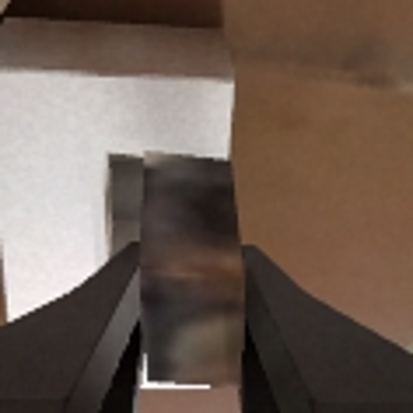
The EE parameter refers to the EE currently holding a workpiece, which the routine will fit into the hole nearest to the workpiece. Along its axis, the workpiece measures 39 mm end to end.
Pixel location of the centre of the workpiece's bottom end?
x=187, y=213
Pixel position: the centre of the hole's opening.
x=152, y=218
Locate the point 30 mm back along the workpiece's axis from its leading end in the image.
x=193, y=291
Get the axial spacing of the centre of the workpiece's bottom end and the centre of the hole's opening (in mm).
13.8 mm
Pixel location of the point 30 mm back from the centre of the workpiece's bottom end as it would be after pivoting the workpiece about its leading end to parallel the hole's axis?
x=192, y=296
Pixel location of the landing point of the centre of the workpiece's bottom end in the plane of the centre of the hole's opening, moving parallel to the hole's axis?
x=185, y=183
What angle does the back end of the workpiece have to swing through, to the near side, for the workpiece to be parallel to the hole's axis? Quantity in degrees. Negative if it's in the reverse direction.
-2
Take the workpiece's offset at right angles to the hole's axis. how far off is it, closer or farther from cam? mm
closer, 8.8 mm
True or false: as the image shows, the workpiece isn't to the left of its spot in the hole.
True
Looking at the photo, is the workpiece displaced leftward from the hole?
No
